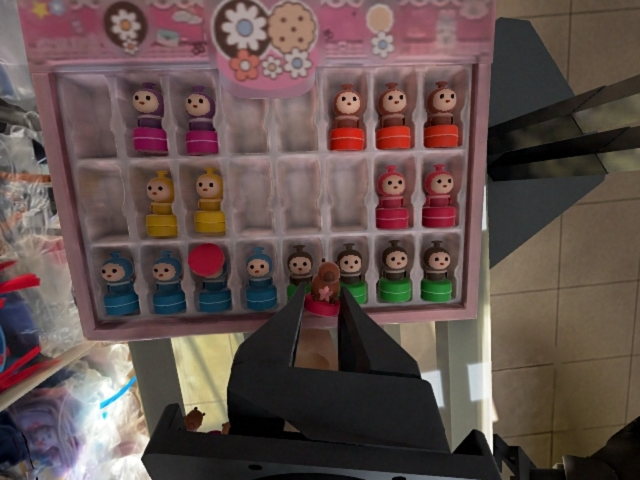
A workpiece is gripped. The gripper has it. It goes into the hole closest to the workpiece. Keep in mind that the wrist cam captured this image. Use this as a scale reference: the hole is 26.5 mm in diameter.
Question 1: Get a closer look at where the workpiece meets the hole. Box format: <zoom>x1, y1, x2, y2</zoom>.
<zoom>230, 220, 410, 400</zoom>
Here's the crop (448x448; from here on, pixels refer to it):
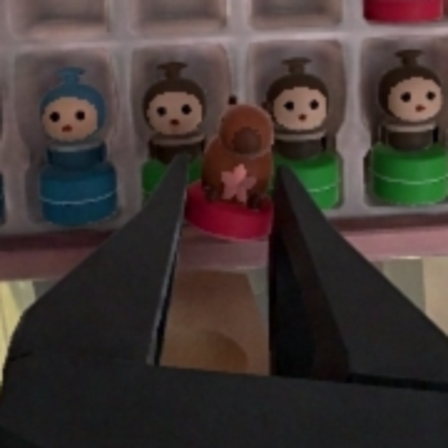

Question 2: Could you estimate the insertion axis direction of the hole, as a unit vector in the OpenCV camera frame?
[-0.12, 0.98, 0.15]

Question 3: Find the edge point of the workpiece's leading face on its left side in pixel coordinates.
(180, 210)

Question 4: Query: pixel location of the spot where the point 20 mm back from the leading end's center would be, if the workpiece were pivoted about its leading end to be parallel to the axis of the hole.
(236, 142)

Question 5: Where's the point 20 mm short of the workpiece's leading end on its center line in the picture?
(242, 143)

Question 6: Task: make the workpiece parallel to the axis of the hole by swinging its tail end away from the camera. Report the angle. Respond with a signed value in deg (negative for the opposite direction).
0.9

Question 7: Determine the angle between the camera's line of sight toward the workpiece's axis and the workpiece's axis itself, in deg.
67.2

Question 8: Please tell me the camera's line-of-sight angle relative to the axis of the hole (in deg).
58.0

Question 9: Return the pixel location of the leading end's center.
(226, 219)

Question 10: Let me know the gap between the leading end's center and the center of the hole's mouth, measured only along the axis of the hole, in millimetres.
36

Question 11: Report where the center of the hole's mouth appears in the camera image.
(195, 355)

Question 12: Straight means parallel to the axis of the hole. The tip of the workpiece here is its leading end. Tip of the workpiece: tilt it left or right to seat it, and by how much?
Right by 4.0°

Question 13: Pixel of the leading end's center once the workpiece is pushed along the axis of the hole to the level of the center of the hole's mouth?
(208, 352)

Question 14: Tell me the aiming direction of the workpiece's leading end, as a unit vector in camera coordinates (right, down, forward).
[-0.19, 0.97, 0.17]

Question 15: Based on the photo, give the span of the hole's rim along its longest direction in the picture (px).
105

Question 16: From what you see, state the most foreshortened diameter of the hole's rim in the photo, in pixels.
61

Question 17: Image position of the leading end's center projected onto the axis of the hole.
(213, 221)

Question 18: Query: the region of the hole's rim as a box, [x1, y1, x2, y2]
[143, 326, 248, 389]
